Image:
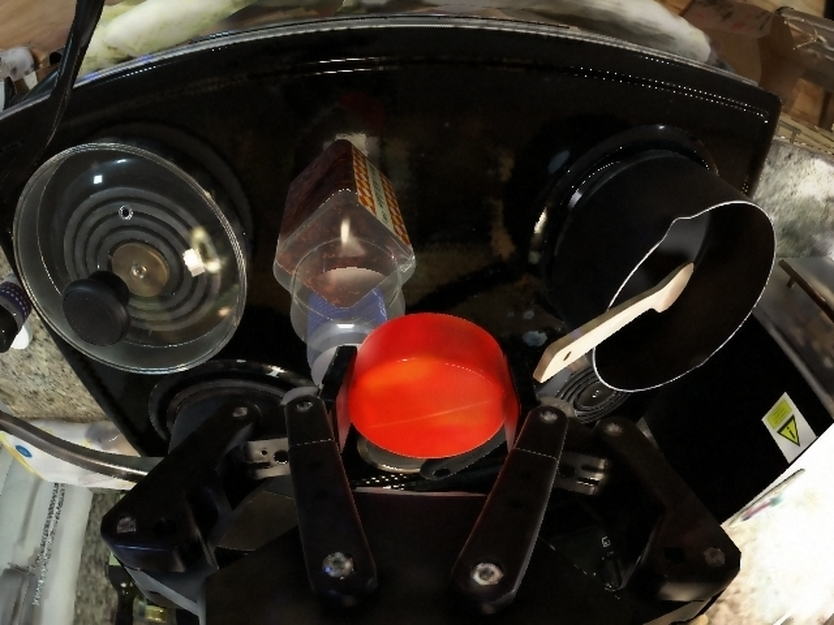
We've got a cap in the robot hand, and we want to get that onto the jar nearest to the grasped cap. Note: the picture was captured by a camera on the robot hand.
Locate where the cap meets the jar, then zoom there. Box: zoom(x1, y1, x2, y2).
zoom(170, 70, 600, 500)
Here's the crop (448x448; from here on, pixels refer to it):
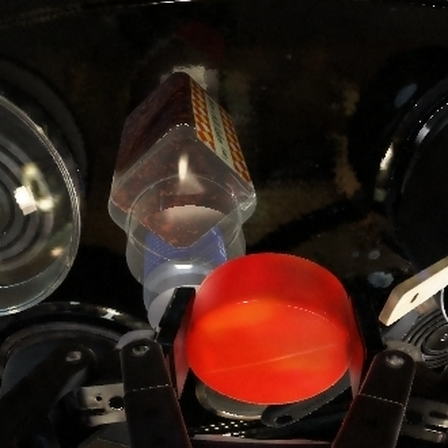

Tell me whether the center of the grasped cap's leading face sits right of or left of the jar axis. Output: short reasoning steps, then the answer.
Leading end at [271, 312], jar at [186, 255]
Gap along the axis ≈ 36.6 mm
Pushed straight on, it lands at [253, 248]
Its miss has a component of 67.7 px right
Scale that way ≈ 2.39 px/mm
Offset = 67.7 / 2.39 = 28.3 mm
Final answer: Right

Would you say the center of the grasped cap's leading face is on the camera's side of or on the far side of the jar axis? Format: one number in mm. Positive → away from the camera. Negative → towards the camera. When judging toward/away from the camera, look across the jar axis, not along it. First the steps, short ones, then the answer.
Leading end at [271, 312], jar at [186, 255]
Gap along the axis ≈ 36.6 mm
Pushed straight on, it lands at [253, 248]
Its miss has a component of 5.0 px away from the camera
Scale that way ≈ 1.81 px/mm
Offset = 5.0 / 1.81 = 2.8 mm
Final answer: 2.8

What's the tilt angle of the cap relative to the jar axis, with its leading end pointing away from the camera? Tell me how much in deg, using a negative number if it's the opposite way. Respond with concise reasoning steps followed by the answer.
Leading end at [271, 312]
20 mm back along its center line: [269, 354]
If it were straight, that would be at [283, 356]
The difference has a component of 3.2 px towards the camera
At about 1.7 px/mm, that's 3.2 / 1.7 = 1.9 mm
Its tail end leans asin(1.9 / 20) = 5° that way, so its leading end points away from the camera
Final answer: 5

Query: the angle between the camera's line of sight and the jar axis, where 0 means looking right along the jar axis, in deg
41

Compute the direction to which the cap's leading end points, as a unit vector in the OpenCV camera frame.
[0.06, -0.60, 0.80]
